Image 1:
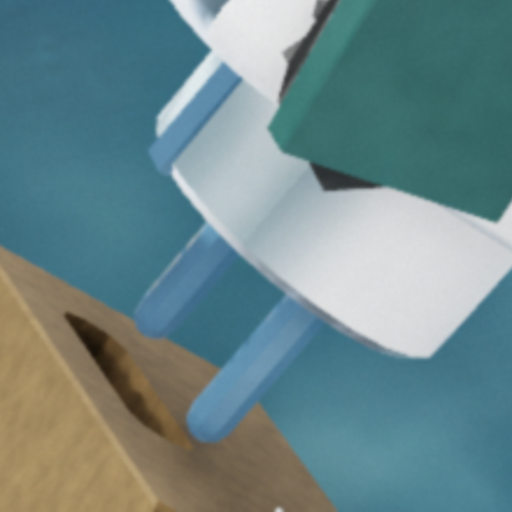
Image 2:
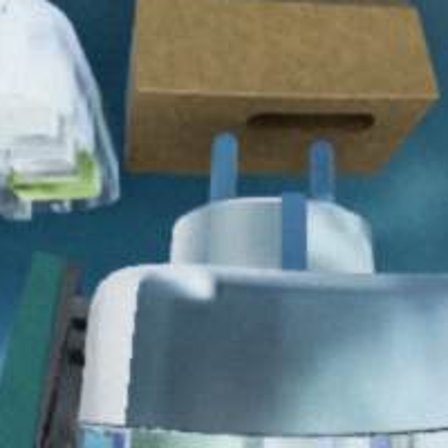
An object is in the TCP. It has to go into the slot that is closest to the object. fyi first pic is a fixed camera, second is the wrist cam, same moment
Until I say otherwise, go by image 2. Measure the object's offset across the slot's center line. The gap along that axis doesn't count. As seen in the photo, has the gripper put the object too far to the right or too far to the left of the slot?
It has put it too far to the left.

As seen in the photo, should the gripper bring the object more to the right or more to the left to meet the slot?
It should bring it more to the right.

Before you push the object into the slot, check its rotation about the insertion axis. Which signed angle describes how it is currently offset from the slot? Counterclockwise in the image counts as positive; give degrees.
+2°

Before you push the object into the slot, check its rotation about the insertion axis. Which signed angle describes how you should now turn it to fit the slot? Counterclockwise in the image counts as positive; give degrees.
-2°

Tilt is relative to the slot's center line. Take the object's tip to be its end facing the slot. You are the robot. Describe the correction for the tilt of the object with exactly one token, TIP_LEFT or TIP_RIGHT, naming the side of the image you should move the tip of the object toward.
TIP_LEFT

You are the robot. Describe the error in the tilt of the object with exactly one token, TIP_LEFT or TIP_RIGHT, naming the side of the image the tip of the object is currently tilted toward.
TIP_RIGHT

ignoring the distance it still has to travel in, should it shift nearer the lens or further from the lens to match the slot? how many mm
further from the lens, 3.2 mm

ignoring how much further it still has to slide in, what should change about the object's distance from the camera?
make it farther

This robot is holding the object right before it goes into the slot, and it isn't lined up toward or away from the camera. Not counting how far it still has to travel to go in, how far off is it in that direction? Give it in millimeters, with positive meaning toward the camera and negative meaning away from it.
+3.2 mm
